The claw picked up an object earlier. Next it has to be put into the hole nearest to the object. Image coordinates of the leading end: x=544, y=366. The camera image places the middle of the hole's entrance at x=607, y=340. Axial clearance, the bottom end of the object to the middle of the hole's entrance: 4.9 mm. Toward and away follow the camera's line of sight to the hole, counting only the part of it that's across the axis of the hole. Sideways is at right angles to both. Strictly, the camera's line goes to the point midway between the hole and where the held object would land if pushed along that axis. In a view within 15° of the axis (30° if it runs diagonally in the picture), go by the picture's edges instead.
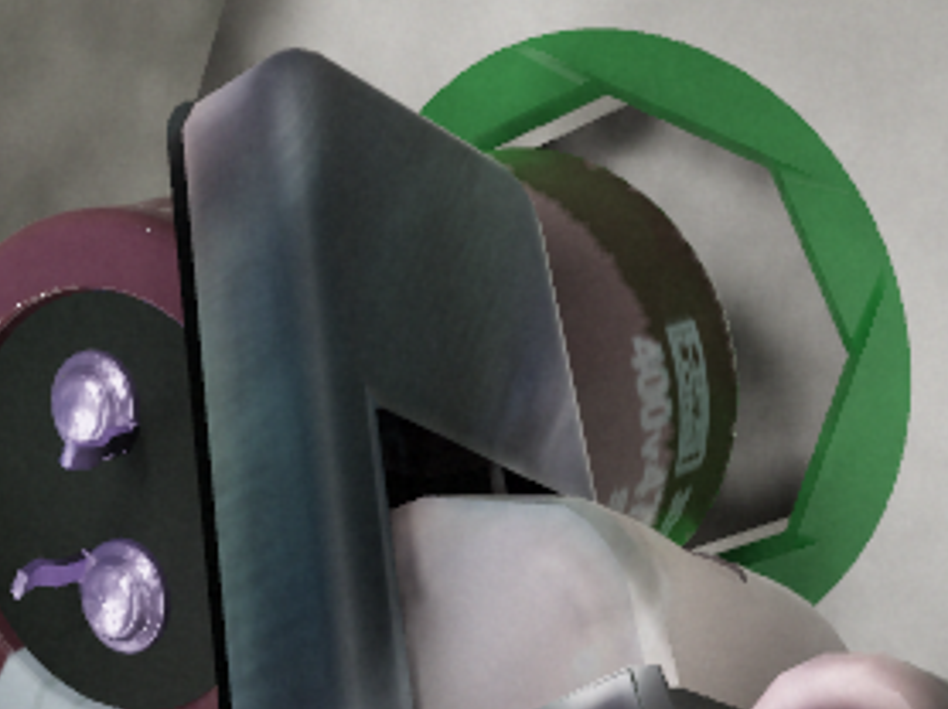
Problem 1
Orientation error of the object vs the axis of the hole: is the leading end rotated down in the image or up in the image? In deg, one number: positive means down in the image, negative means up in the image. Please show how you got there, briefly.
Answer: Leading end at x=544, y=366
50 mm back along its center line: x=49, y=518
If it were straight, that would be at x=54, y=533
The difference has a component of 16.4 px up in the image
At about 20.31 px/mm, that's 16.4 / 20.31 = 0.8 mm
Its tail end leans asin(0.8 / 50) = 1° that way, so its leading end points down in the image
Answer: 1
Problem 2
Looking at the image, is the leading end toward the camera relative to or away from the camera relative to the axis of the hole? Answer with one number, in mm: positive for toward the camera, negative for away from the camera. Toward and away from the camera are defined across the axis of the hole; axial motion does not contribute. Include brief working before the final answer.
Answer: Leading end at x=544, y=366, hole at x=607, y=340
Gap along the axis ≈ 4.9 mm
Pushed straight in, it lands at x=578, y=354
Its miss has a component of 31.7 px away from the camera
Scale that way ≈ 12.23 px/mm
Offset = 31.7 / 12.23 = 2.6 mm
Answer: -2.6
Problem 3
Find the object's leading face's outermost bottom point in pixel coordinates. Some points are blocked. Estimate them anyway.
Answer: x=618, y=586
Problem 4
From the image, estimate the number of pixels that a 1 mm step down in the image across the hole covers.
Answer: 14.6
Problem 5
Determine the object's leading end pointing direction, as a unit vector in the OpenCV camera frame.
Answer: [0.58, 0.03, 0.81]
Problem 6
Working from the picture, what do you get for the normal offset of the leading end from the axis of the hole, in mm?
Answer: 2.6
